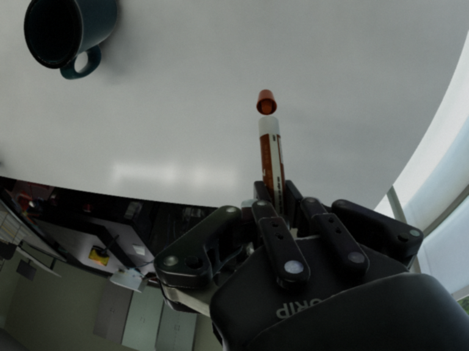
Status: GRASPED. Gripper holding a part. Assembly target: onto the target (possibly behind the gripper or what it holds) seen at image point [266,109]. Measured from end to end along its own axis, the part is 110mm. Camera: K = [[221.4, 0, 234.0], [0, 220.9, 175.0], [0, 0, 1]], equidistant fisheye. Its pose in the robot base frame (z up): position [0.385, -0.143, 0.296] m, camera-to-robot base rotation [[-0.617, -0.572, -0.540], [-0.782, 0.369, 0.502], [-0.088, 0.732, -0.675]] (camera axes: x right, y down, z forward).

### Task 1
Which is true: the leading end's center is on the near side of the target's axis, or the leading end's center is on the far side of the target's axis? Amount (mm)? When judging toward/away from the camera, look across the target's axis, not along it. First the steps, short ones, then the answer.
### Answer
Leading end at [268, 121], target at [266, 109]
Gap along the axis ≈ 17.1 mm
Pushed straight on, it lands at [267, 111]
Its miss has a component of 1.6 px to the far side
Scale that way ≈ 0.94 px/mm
Offset = 1.6 / 0.94 = 1.7 mm
=> 1.7 mm to the far side

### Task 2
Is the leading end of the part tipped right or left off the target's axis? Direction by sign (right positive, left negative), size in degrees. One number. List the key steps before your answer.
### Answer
Leading end at [268, 121]
50 mm back along its center line: [273, 177]
If it were straight, that would be at [270, 162]
The difference has a component of 3.2 px right
At about 1.4 px/mm, that's 3.2 / 1.4 = 2.3 mm
Its back end leans asin(2.3 / 50) = 3° that way, so its leading end points left
=> -3

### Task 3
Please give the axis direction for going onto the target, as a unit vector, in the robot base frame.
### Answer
[0.00, 0.00, -1.00]

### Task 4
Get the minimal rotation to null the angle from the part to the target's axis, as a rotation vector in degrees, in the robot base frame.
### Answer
[10, 22, 0]

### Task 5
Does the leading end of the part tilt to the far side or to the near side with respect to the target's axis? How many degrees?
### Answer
24 degrees to the near side

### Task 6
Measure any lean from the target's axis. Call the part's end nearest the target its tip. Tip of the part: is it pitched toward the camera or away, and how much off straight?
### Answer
Toward, 24°

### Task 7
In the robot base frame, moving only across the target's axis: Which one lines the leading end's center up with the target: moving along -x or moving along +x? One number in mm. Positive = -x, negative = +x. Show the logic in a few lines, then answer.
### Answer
Move right ≈ -0.6 mm, along [-0.50, -0.86, 0.00]
Move to the far side ≈ -1.7 mm, along [-0.86, 0.50, 0.00]
x: -0.6 × -0.5 + -1.7 × -0.86 = 1.8 mm
=> -1.8

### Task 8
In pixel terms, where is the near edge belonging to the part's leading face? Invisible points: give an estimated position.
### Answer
[268, 115]

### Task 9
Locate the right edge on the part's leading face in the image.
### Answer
[278, 120]

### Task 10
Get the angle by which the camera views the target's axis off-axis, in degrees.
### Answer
30

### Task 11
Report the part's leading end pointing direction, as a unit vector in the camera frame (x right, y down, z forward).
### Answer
[-0.02, -0.94, 0.33]
